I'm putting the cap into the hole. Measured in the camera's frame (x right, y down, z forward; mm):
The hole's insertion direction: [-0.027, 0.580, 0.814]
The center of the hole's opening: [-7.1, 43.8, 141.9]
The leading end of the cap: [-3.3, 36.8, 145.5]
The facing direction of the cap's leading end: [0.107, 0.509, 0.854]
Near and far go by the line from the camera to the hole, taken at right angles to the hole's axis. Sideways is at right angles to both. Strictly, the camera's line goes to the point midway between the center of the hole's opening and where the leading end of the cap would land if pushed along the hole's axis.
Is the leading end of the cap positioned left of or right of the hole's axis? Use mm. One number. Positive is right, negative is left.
4
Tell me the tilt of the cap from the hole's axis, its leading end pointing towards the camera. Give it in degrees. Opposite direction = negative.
-4
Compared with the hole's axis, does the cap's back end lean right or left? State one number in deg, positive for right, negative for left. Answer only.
-8
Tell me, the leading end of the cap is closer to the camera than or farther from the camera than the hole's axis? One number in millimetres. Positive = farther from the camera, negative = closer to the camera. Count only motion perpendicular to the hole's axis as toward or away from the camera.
8
